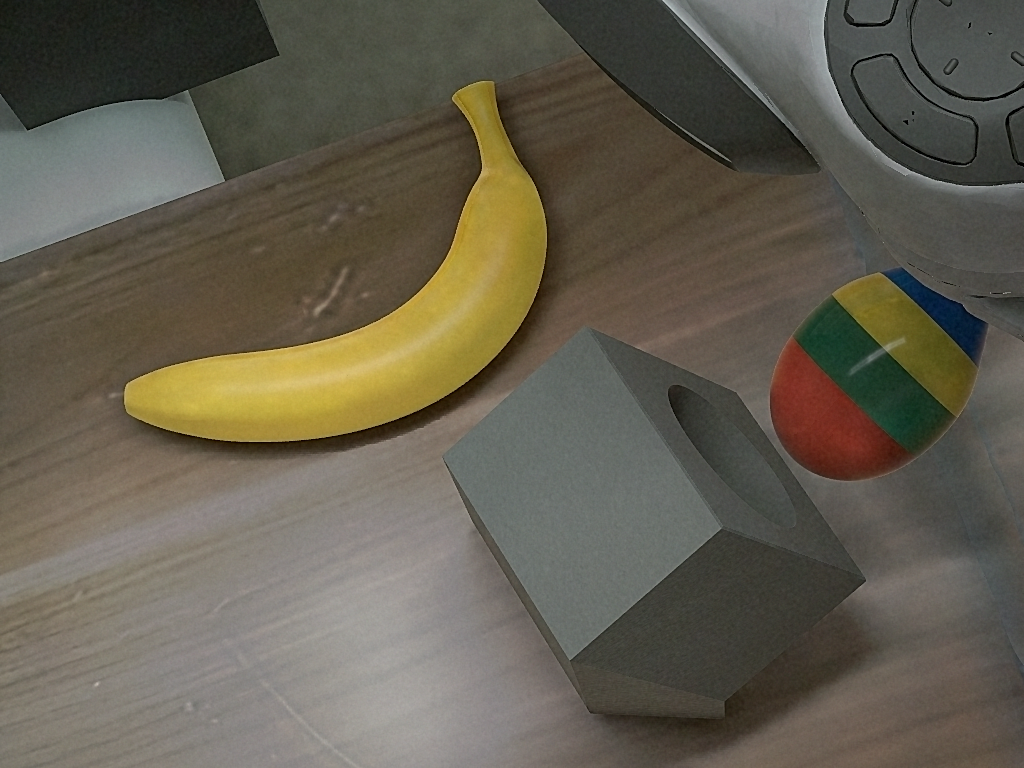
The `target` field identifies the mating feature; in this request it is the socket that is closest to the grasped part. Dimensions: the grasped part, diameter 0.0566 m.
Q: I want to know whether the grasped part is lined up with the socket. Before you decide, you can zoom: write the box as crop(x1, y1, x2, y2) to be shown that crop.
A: crop(584, 220, 1024, 660)
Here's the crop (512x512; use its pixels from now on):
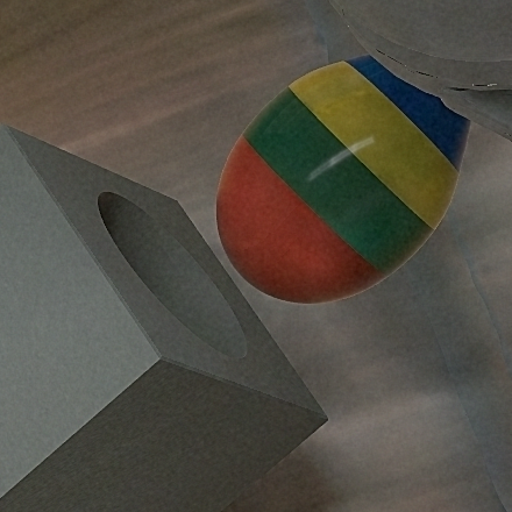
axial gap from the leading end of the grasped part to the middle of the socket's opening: 13.8 mm
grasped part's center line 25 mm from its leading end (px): (308, 212)
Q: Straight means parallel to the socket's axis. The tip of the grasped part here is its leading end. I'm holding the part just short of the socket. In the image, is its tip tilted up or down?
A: Down
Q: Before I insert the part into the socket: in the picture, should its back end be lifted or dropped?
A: Dropped
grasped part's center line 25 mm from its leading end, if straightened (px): (311, 219)
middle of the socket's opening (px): (172, 274)
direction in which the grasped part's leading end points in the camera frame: [-0.69, 0.72, 0.09]
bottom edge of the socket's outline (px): (244, 356)
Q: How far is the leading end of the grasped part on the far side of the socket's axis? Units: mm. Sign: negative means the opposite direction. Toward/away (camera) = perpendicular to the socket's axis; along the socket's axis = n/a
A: 1.2
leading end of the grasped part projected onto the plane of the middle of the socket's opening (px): (206, 310)
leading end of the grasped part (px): (243, 278)
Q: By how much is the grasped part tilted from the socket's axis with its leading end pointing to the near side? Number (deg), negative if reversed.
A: 11
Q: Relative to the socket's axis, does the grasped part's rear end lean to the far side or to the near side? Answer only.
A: far side
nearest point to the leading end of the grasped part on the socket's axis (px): (209, 241)
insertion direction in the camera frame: [-0.71, 0.65, 0.28]
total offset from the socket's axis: 13.5 mm
